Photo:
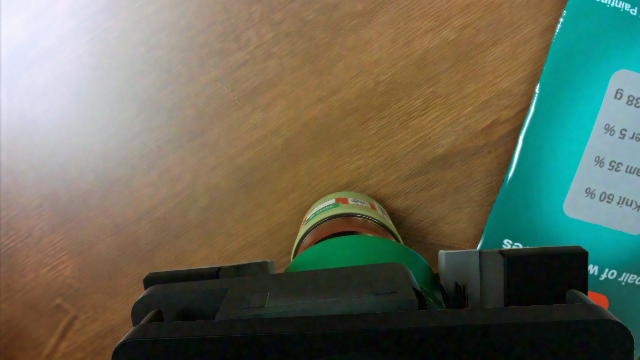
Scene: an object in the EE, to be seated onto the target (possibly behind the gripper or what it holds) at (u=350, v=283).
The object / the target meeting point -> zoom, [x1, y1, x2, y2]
[210, 50, 520, 360]
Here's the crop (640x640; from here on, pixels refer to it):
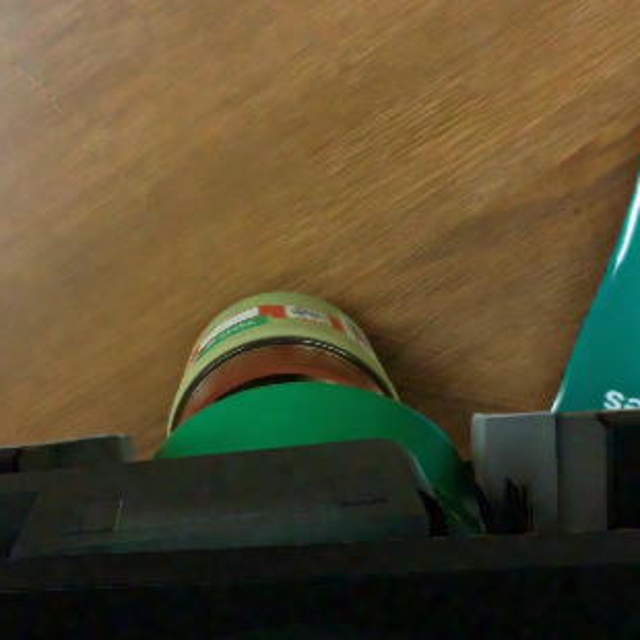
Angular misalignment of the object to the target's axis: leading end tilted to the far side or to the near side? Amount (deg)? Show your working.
Leading end at [304, 513]
10 mm back along its center line: [306, 552]
If it were straight, that would be at [307, 537]
The difference has a component of 16.3 px to the far side
At about 4.87 px/mm, that's 16.3 / 4.87 = 3.3 mm
Its back end leans asin(3.3 / 10) = 19° that way, so its leading end points to the near side
Answer: near side, 19°
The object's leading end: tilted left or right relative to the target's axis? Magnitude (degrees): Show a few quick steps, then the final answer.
Leading end at [304, 513]
10 mm back along its center line: [306, 552]
If it were straight, that would be at [307, 537]
The difference has a component of 1.8 px left
At about 5.26 px/mm, that's 1.8 / 5.26 = 0.3 mm
Its back end leans asin(0.3 / 10) = 2° that way, so its leading end points right
Answer: right, 2°
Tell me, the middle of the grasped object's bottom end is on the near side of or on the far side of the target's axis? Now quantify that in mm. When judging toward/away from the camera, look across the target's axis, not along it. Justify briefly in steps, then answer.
Leading end at [304, 513], target at [289, 481]
Gap along the axis ≈ 39.8 mm
Pushed straight on, it lands at [296, 439]
Its miss has a component of 40.5 px to the near side
Scale that way ≈ 3.83 px/mm
Offset = 40.5 / 3.83 = 10.6 mm
Answer: near side, 10.6 mm
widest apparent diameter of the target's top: 239 px
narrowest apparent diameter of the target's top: 222 px
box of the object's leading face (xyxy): [140, 381, 471, 622]
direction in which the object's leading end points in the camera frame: [0.04, -0.50, 0.87]
